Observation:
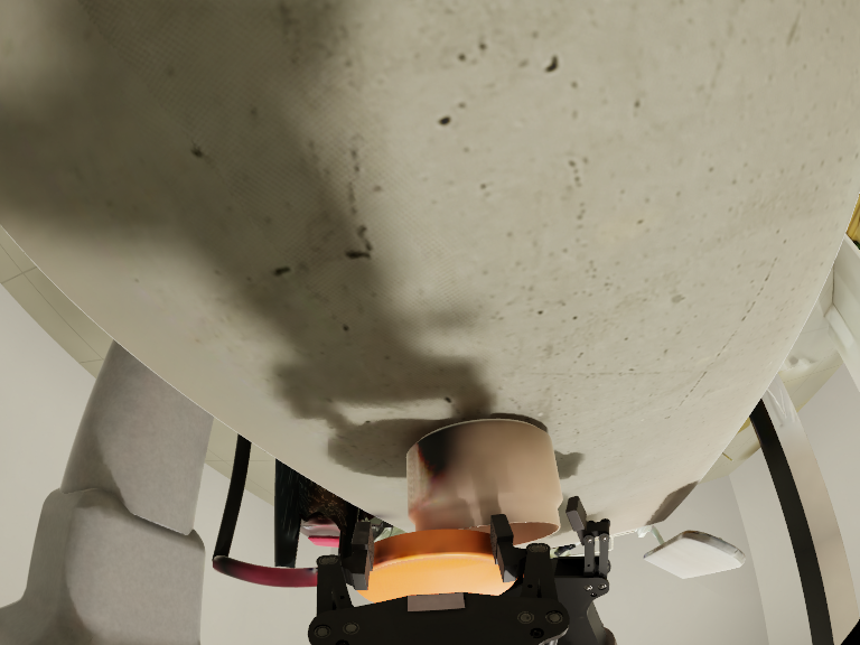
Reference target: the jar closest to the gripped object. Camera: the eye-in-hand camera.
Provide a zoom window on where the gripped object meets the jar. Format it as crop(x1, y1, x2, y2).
crop(260, 165, 740, 645)
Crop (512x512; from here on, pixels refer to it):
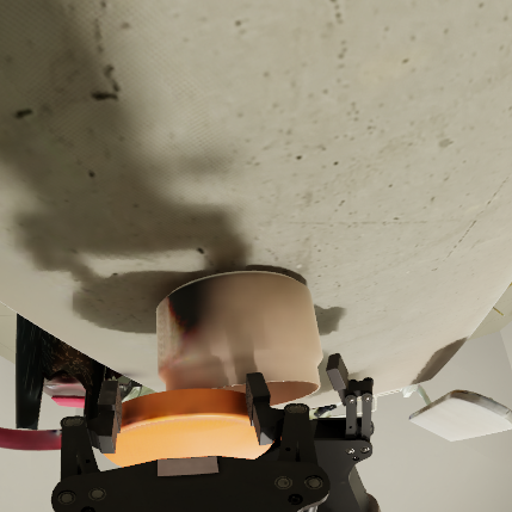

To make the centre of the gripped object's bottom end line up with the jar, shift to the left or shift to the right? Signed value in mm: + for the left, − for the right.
-31.1

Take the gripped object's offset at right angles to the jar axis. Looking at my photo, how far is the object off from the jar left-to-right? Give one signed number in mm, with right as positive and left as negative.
-31.1 mm

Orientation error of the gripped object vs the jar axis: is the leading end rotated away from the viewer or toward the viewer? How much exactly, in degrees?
Away, 16°

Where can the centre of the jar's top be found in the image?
(243, 399)

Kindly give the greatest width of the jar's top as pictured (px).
154 px

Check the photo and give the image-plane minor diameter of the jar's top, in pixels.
26 px

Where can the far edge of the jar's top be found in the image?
(240, 410)

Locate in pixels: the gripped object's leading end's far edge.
(193, 454)

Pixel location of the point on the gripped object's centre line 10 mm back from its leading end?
(188, 444)

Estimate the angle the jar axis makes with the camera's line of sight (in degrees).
80°

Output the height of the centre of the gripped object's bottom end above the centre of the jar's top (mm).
13.7 mm

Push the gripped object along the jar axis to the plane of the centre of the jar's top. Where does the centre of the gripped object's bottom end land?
(185, 403)
